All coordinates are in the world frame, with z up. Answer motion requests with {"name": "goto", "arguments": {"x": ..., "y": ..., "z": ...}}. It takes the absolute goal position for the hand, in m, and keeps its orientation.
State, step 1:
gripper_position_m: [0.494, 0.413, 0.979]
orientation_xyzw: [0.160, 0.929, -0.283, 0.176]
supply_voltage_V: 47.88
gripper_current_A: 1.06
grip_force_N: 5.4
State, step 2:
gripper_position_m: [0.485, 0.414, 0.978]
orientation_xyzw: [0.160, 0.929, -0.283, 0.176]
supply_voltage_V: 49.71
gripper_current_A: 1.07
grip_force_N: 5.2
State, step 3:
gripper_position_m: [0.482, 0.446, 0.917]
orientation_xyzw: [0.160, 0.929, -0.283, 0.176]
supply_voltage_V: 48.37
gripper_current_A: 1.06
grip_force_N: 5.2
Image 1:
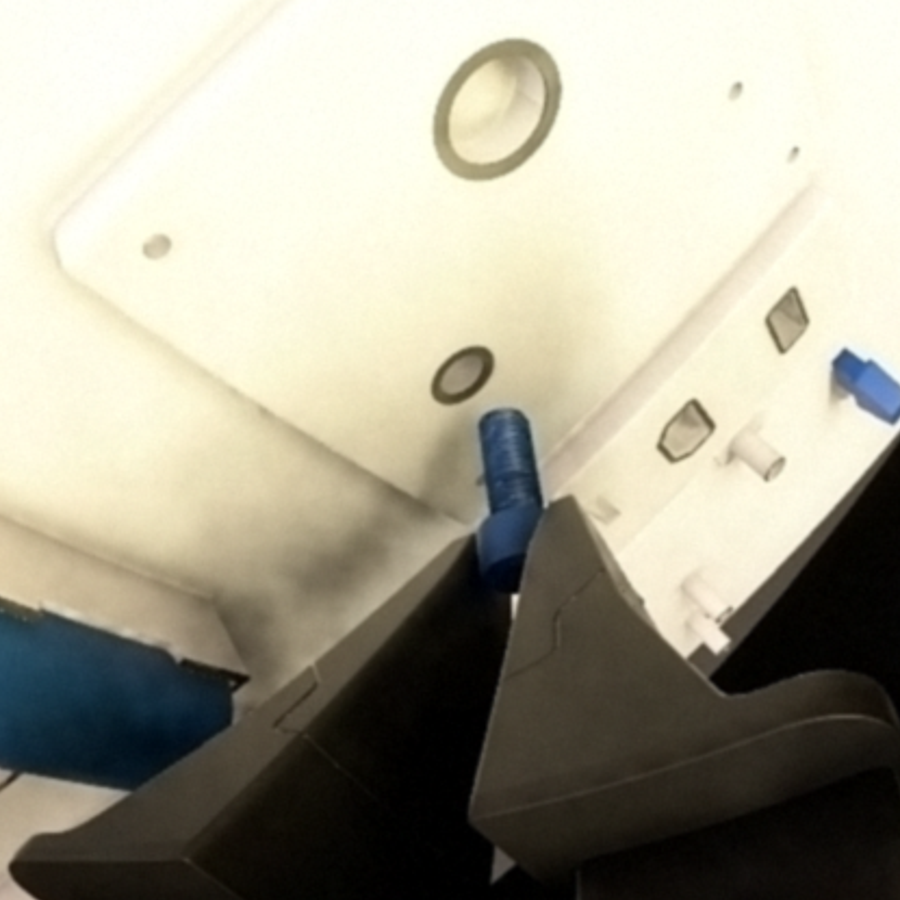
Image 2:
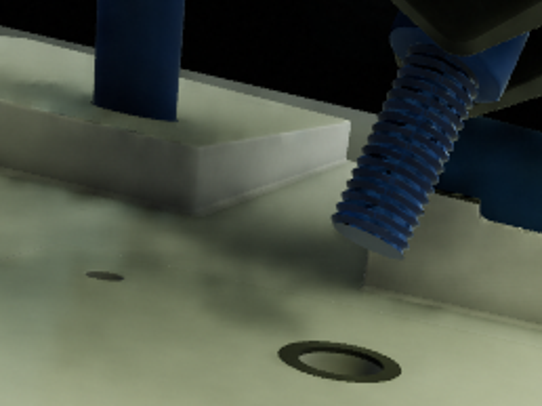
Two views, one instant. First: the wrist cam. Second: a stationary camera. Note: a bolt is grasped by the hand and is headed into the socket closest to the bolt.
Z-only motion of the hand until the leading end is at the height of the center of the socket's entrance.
{"name": "goto", "arguments": {"x": 0.482, "y": 0.446, "z": 0.904}}

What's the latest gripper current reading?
1.06 A
